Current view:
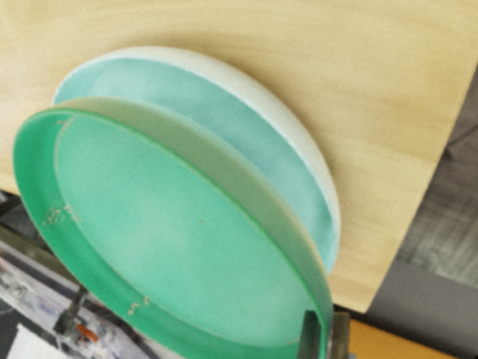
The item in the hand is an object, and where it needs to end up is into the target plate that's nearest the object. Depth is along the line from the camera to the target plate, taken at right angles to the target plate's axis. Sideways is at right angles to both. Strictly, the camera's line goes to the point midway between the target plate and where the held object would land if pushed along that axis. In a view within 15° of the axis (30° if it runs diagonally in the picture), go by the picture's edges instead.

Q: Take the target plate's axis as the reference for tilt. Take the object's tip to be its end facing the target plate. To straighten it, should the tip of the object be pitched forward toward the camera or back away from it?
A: The tip should be pitched forward toward the camera.
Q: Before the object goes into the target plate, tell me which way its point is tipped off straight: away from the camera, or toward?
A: Away
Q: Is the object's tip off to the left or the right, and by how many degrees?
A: The right, 6°
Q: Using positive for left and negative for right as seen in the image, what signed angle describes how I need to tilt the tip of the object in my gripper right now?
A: 6°
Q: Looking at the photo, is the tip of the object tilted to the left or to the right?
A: To the right.
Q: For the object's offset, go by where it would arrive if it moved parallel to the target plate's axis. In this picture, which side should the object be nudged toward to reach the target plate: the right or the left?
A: It should be nudged toward the left.
